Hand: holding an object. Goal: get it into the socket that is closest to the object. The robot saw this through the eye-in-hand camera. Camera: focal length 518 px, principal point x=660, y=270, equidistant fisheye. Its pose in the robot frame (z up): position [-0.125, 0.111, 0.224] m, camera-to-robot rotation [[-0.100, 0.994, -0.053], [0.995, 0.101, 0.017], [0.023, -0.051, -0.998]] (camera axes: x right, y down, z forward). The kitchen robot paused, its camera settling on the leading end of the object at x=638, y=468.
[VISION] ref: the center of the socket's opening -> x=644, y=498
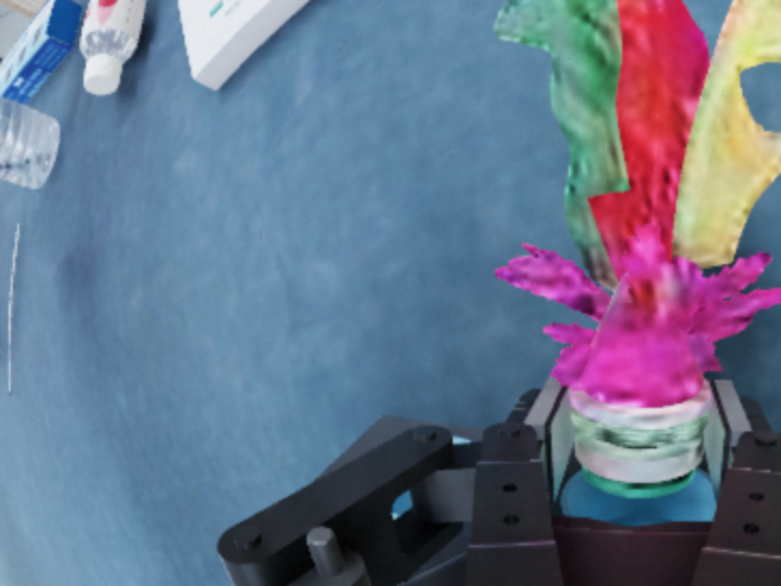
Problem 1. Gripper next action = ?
Swing the object's rear end 4° closer to the camera, pivoting on its leading end. Shift the object 2.1 mm right and 3.5 mm closer to the camera. Then slide it straight in.
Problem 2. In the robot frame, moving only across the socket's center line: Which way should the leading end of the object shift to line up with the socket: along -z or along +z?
+z
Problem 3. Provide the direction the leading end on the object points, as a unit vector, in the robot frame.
[0.98, 0.07, -0.19]
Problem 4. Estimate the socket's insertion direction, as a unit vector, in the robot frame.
[0.96, 0.06, -0.26]
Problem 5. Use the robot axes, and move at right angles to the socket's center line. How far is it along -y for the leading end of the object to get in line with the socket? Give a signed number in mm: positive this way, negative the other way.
-2.1
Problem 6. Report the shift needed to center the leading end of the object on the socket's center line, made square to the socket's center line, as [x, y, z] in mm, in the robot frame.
[0.8, 2.1, 3.4]
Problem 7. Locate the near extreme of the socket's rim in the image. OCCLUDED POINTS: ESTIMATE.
x=643, y=548
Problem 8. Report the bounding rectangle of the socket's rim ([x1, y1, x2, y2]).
[568, 458, 719, 548]
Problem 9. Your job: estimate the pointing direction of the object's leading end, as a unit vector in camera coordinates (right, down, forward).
[-0.04, 0.99, 0.14]
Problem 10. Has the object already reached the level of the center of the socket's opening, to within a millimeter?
No
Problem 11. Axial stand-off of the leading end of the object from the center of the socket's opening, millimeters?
9.0 mm
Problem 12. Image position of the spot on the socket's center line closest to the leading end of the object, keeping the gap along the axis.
x=645, y=475
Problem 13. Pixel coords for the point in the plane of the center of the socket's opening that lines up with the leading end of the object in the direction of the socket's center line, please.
x=637, y=491
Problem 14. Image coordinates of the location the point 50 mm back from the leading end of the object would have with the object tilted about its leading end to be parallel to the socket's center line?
x=642, y=312
